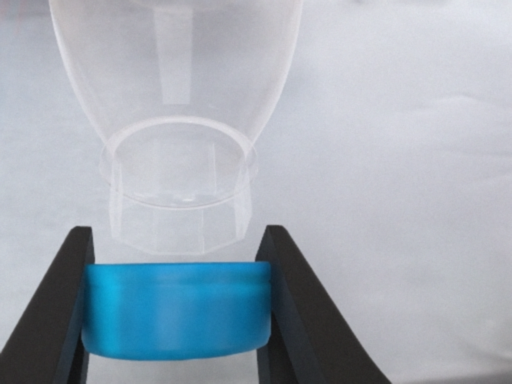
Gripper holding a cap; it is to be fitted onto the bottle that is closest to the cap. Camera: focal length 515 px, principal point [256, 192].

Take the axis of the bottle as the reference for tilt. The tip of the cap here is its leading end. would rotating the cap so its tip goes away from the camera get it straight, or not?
yes
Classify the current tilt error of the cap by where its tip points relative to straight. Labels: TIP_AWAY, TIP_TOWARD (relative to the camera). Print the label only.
TIP_TOWARD
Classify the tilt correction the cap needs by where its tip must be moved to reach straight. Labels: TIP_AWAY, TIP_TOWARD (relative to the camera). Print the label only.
TIP_AWAY
